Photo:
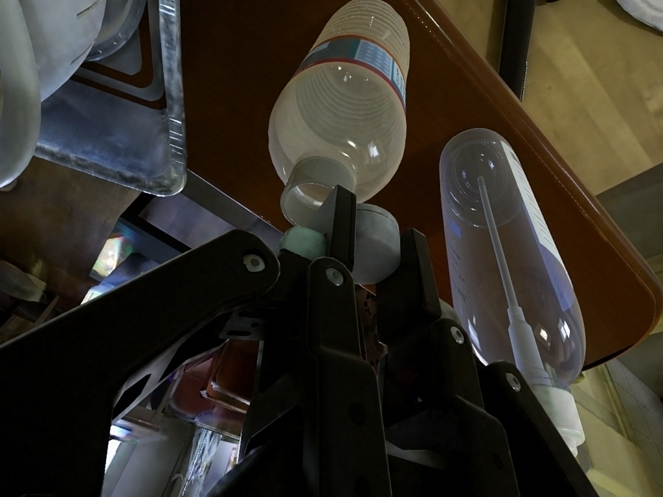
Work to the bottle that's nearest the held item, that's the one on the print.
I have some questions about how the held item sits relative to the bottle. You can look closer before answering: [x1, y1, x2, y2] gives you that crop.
[230, 110, 510, 390]
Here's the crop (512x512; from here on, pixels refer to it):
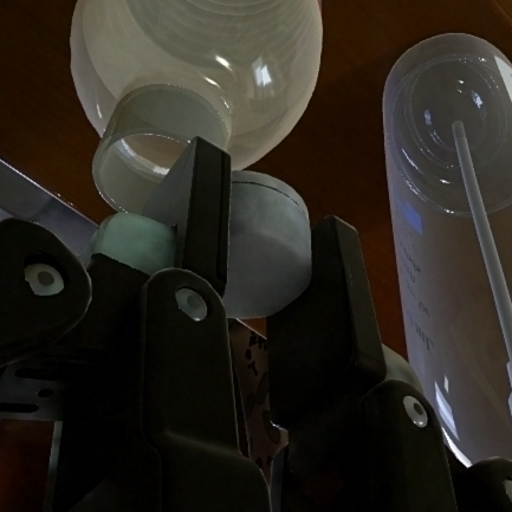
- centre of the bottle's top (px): (154, 181)
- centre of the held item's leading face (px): (241, 221)
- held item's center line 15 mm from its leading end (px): (238, 277)
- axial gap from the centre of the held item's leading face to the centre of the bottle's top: 3.2 mm
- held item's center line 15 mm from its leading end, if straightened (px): (232, 276)
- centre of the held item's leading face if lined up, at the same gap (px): (151, 192)
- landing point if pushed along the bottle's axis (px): (243, 210)
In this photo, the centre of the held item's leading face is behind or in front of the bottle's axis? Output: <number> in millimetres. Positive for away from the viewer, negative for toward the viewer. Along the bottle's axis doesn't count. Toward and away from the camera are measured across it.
2.2
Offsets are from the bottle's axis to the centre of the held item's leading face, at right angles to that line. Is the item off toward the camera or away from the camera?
away from the camera
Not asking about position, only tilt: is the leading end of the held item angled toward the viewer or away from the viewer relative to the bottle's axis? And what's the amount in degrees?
away, 1 deg
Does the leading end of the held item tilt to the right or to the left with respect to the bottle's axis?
left
